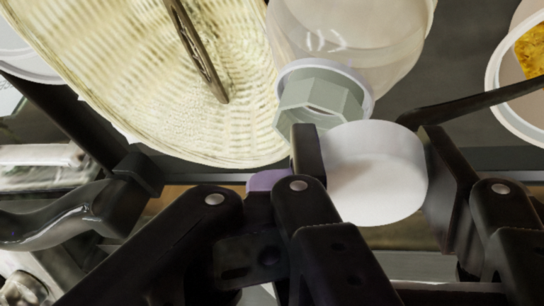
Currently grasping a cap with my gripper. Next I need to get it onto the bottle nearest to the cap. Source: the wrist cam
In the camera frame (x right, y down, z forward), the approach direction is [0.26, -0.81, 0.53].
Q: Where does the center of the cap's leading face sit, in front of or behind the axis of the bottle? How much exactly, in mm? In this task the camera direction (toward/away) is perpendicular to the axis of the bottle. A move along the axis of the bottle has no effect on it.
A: in front, 5.7 mm
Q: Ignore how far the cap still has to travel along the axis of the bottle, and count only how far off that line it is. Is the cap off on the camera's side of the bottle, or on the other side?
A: the camera's side
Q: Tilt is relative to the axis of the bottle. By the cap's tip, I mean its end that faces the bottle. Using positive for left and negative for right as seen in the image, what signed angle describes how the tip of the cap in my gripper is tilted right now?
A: 11.2°
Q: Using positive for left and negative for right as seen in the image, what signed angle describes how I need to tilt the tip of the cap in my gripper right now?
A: -11.2°
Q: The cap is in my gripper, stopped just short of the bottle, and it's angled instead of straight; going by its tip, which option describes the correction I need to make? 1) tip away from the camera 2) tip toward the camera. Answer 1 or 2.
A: 2
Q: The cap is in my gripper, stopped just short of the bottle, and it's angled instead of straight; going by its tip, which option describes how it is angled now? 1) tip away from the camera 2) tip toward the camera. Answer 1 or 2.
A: 1
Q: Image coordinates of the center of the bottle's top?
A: (313, 131)
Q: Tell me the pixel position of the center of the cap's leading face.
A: (366, 158)
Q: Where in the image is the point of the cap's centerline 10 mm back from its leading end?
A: (368, 184)
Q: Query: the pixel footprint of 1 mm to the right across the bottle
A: 3.1
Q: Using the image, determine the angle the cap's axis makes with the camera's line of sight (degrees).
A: 50.1°
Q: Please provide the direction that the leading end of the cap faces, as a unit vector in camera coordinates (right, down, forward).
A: [0.06, -0.76, 0.65]
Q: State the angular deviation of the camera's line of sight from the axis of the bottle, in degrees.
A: 55.0°
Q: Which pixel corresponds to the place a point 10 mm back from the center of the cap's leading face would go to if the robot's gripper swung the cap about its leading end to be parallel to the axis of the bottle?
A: (360, 186)
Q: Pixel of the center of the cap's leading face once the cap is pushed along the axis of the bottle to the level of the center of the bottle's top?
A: (371, 134)
